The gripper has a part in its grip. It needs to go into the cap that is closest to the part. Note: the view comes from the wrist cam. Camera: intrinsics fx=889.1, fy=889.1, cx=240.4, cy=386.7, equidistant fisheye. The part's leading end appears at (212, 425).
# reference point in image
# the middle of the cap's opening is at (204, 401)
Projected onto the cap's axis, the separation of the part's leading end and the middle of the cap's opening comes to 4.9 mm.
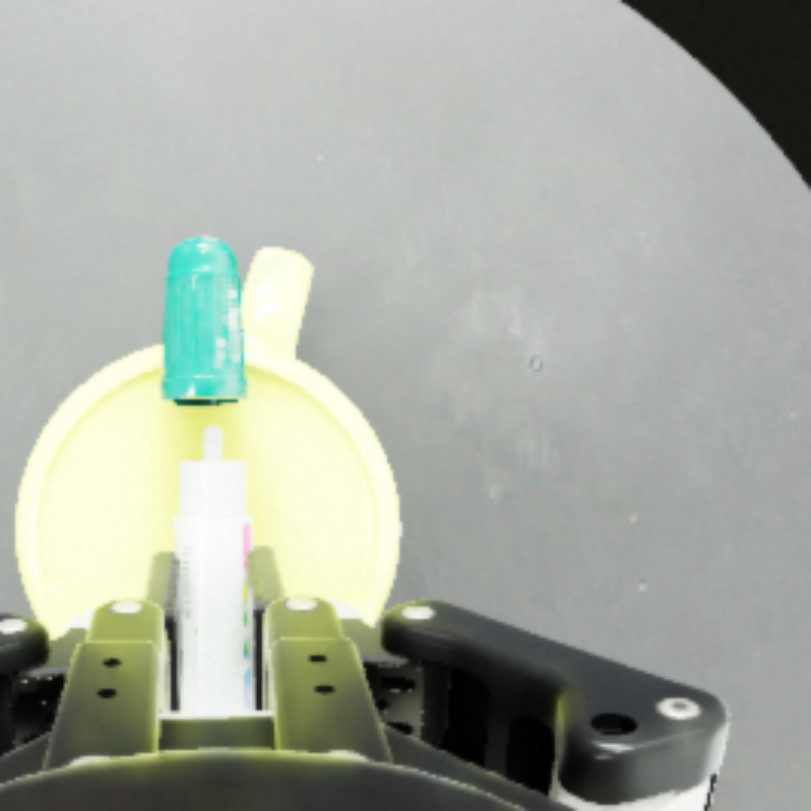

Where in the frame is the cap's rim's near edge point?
(204, 397)
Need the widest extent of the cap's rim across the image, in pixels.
72 px
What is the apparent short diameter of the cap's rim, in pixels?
7 px
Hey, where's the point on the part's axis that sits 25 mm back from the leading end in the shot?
(214, 546)
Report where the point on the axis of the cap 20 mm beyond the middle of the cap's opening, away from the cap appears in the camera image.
(206, 498)
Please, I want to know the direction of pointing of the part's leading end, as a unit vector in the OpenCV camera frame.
[-0.02, -0.99, 0.11]
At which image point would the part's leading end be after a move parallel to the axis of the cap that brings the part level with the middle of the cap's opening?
(212, 402)
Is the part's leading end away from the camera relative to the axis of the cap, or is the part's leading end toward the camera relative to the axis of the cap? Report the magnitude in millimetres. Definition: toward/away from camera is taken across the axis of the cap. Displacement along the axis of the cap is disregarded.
Can't tell exactly from this view: probably between 9.0 mm toward and 17.0 mm away. A closer look or another angle would help.
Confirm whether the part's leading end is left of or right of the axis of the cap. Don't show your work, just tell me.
right
